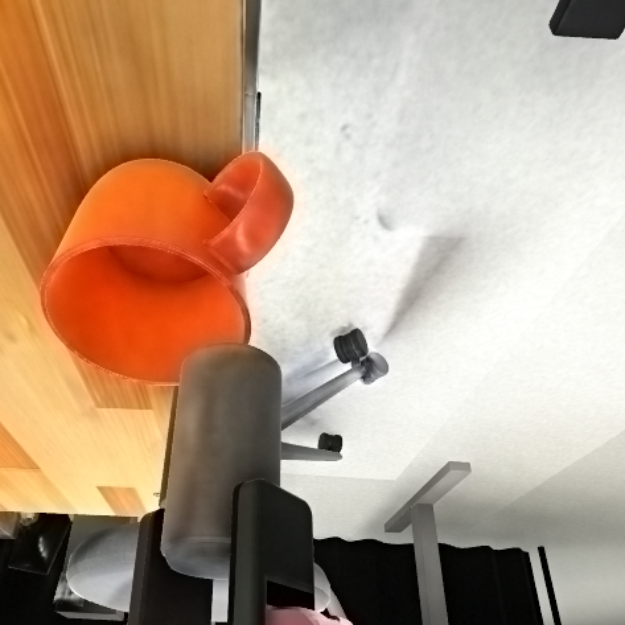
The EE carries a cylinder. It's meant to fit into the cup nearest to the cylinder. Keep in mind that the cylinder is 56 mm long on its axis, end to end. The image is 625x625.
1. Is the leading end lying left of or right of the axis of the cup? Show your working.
Leading end at (231, 374), cup at (148, 327)
Gap along the axis ≈ 12.3 mm
Pushed straight in, it lands at (233, 339)
Its miss has a component of 86.2 px right
Scale that way ≈ 3.52 px/mm
Offset = 86.2 / 3.52 = 24.5 mm
Answer: right
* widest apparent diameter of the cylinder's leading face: 101 px
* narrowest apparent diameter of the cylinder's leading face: 61 px
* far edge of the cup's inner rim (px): (149, 382)
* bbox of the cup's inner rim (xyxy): [46, 246, 243, 383]
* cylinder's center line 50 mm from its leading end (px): (220, 548)
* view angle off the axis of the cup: 50°
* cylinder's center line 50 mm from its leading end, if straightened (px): (220, 548)
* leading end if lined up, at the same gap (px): (142, 362)
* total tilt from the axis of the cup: 0°
